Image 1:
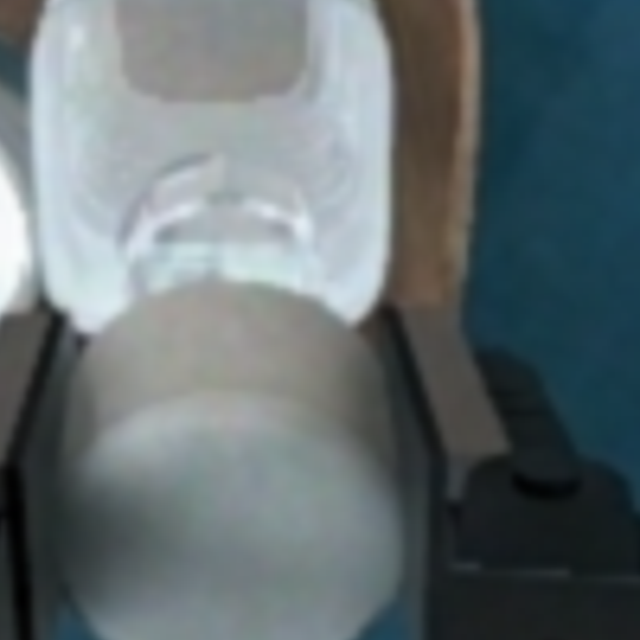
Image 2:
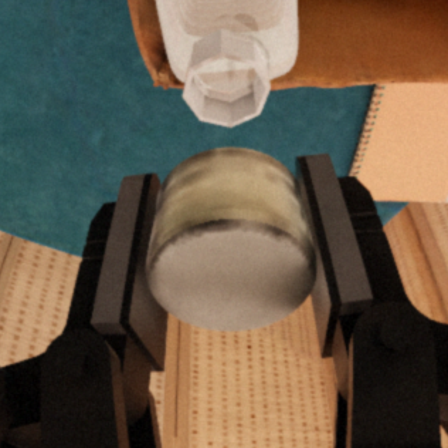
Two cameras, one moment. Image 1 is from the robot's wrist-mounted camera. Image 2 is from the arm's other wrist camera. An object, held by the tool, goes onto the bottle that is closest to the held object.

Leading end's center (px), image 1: (228, 422)
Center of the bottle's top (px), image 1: (225, 291)
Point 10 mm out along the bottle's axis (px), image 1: (226, 318)
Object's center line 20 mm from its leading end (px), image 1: (228, 550)
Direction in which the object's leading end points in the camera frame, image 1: [-0.01, -0.46, 0.89]
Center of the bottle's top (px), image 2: (226, 91)
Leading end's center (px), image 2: (230, 211)
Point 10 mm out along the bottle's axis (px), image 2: (226, 110)
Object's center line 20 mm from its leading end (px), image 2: (231, 280)
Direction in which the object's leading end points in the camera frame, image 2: [-0.03, -0.61, 0.79]
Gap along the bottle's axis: 46 mm
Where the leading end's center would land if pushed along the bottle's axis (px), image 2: (227, 98)
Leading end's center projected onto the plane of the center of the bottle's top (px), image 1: (225, 273)

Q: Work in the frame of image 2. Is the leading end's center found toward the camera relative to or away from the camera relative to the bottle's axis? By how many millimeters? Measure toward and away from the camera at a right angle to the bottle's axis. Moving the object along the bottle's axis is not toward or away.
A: Away, 2 mm

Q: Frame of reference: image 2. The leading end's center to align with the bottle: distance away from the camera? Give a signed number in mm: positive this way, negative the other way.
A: -2

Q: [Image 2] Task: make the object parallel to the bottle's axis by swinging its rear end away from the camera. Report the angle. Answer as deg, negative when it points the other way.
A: +9.5

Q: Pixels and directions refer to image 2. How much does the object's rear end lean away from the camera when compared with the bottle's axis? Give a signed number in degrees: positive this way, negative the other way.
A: -9.5

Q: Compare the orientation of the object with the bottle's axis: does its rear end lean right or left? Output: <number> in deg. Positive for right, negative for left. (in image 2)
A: -0.2
